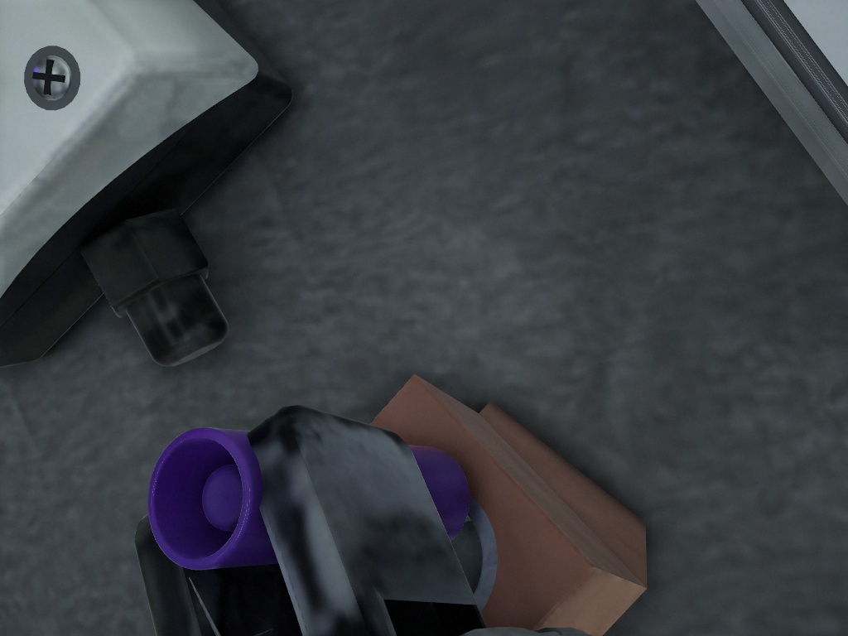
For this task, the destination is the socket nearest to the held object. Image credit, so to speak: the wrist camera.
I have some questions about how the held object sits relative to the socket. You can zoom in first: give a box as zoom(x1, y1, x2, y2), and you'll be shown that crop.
zoom(190, 236, 590, 636)
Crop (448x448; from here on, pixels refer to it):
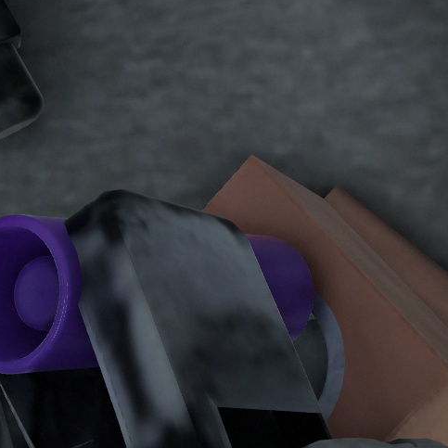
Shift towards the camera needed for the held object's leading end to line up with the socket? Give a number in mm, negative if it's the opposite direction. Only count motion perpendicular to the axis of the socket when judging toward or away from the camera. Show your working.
Leading end at x=263, y=293, socket at x=262, y=364
Gap along the axis ≈ 2.3 mm
Pushed straight in, it lands at x=272, y=297
Its miss has a component of 12.1 px farther from the camera
Scale that way ≈ 6.99 px/mm
Offset = 12.1 / 6.99 = 1.7 mm
=> 1.7
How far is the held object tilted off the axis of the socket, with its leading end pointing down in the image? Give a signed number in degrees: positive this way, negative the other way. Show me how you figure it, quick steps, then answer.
Leading end at x=263, y=293
30 mm back along its center line: x=111, y=293
If it were straight, that would be at x=120, y=235
The difference has a component of 57.6 px down in the image
At about 10.2 px/mm, that's 57.6 / 10.2 = 5.6 mm
Its tail end leans asin(5.6 / 30) = 11° that way, so its leading end points up in the image
=> -11
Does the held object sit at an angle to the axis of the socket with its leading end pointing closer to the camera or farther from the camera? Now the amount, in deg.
farther, 2°
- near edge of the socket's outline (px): x=324, y=387
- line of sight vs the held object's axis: 30°
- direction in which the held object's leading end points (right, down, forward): [0.50, 0.16, 0.85]
